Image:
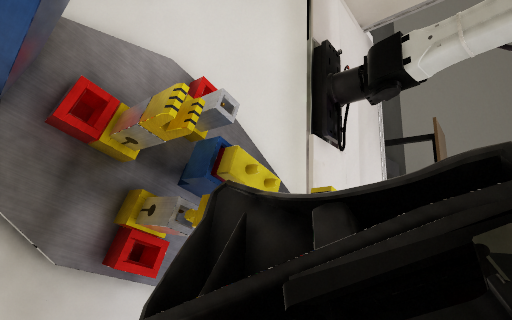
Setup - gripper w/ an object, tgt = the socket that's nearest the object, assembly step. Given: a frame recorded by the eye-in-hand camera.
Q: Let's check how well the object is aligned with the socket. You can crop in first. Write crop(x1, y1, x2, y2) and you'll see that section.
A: crop(140, 170, 240, 270)
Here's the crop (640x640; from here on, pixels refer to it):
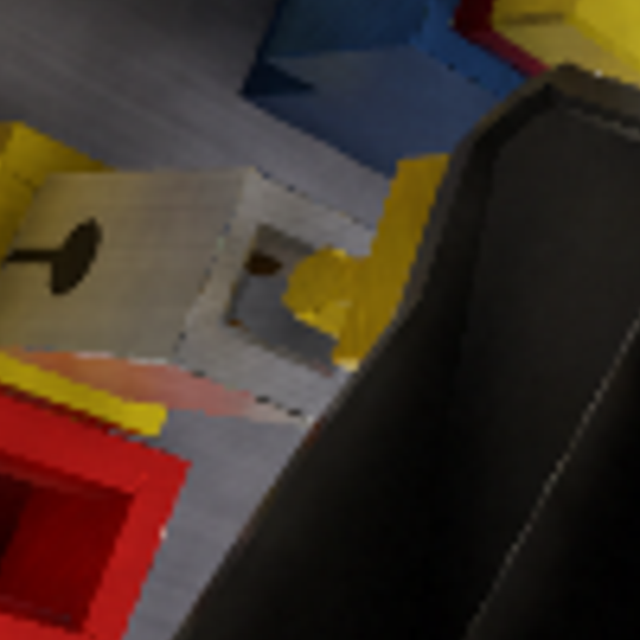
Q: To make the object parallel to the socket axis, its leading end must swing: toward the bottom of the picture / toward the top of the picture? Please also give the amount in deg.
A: 3° up
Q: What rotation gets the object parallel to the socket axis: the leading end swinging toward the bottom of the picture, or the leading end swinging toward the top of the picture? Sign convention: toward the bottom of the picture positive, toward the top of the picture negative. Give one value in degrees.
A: -3
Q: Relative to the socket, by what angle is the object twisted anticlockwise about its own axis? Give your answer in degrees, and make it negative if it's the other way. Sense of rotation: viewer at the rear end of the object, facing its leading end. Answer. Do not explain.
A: -1
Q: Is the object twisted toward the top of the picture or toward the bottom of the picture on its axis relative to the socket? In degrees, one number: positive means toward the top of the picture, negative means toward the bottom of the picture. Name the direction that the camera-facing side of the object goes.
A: 1
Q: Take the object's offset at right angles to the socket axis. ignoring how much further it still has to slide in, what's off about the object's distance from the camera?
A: it's too far
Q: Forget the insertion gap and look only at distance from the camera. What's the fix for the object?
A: Move it toward the camera.
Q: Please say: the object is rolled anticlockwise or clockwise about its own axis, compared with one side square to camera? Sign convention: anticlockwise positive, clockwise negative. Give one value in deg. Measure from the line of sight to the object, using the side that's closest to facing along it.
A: -23
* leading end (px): x=333, y=304
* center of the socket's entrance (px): x=296, y=301
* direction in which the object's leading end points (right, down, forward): [-0.75, 0.17, 0.64]
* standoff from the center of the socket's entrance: 3.1 mm
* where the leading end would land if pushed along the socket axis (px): x=315, y=303
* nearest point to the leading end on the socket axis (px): x=314, y=302
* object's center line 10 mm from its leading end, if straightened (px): x=392, y=308
